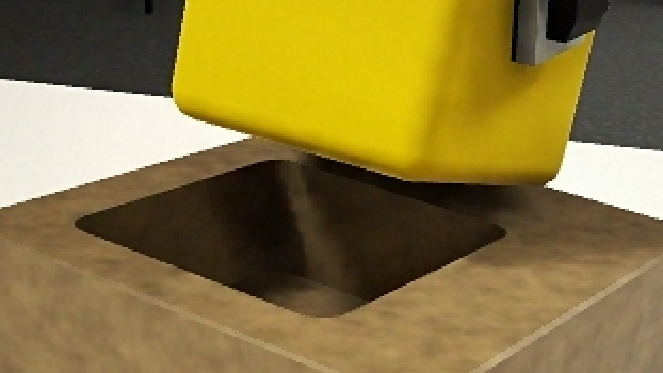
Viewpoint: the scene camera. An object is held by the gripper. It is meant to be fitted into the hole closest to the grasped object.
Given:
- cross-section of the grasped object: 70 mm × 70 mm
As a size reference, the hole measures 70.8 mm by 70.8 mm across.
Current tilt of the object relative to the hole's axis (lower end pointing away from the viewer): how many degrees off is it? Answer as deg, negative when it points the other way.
-11.7
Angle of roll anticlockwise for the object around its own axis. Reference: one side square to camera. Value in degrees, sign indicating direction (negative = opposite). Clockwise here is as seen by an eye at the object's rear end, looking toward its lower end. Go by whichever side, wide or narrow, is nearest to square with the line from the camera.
-32.7
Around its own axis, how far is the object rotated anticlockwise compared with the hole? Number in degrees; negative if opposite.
0.9
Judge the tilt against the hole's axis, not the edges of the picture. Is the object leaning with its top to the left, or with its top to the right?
Top to the right
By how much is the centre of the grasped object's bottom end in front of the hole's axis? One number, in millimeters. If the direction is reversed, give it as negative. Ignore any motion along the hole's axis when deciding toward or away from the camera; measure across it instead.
-24
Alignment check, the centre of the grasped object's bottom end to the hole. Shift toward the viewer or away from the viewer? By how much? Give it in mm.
Toward, 24 mm
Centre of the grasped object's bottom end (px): [369, 154]
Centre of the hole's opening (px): [297, 227]
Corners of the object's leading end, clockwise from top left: [170, 114], [336, 130], [551, 190], [413, 185]
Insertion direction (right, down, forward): [-0.09, 0.89, 0.46]
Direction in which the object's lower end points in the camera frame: [-0.21, 0.94, 0.25]
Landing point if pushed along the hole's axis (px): [366, 195]
